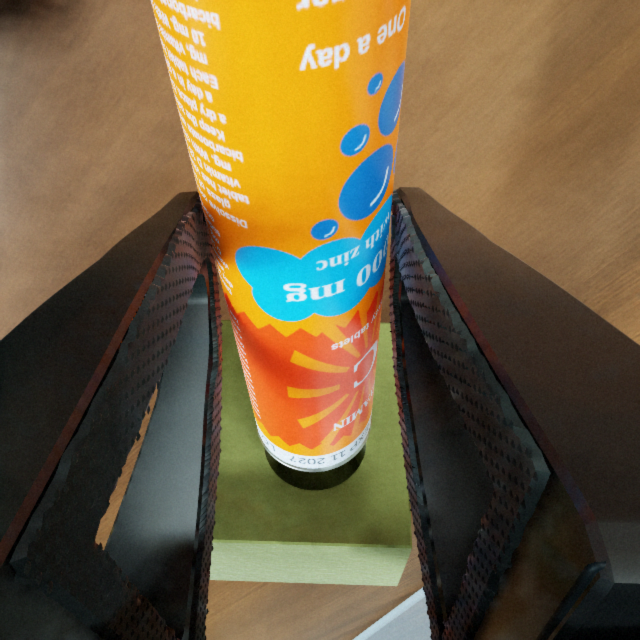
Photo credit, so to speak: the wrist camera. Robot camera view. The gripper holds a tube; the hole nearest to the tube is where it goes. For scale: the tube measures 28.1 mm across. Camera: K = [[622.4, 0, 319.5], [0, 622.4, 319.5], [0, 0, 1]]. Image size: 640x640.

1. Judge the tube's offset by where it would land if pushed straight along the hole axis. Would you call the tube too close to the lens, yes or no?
Yes

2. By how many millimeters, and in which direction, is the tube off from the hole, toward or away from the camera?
5.6 mm toward the camera

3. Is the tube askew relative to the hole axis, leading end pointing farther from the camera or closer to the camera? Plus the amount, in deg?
1.4° closer
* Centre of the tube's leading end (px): (313, 417)
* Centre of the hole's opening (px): (315, 440)
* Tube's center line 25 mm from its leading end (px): (309, 364)
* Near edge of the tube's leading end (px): (318, 472)
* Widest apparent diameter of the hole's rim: 102 px
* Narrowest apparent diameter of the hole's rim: 96 px
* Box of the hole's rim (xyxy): [264, 394, 366, 490]
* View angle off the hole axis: 22.7°
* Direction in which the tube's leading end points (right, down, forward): [0.03, 0.57, 0.82]
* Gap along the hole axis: 27.6 mm
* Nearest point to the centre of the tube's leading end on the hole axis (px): (311, 396)
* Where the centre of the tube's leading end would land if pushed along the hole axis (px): (317, 458)
